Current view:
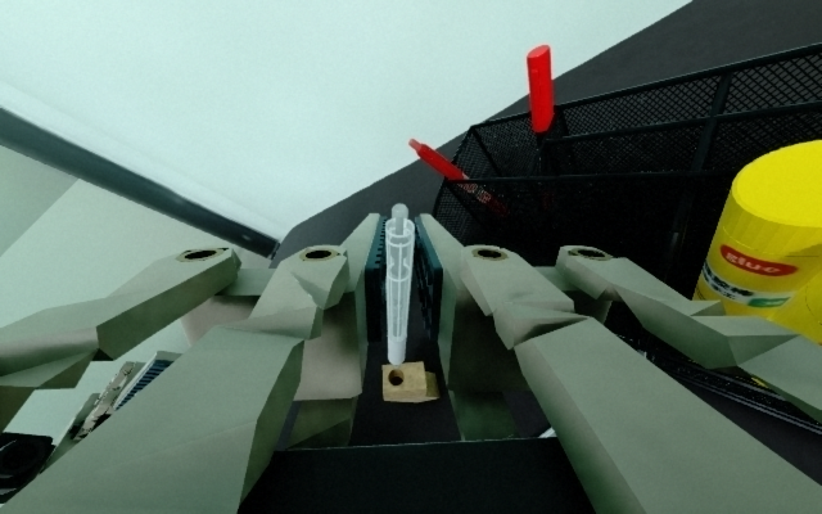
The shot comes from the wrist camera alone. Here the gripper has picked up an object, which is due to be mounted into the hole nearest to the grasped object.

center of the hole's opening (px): [396, 377]
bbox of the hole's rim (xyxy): [388, 368, 404, 385]
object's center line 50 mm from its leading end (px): [397, 336]
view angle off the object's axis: 19°
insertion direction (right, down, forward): [-0.03, 0.71, 0.71]
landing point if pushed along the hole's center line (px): [396, 380]
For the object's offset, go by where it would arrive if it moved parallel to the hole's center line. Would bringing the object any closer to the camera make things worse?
Yes
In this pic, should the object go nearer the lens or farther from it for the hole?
Farther
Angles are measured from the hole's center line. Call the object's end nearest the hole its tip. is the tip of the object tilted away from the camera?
yes
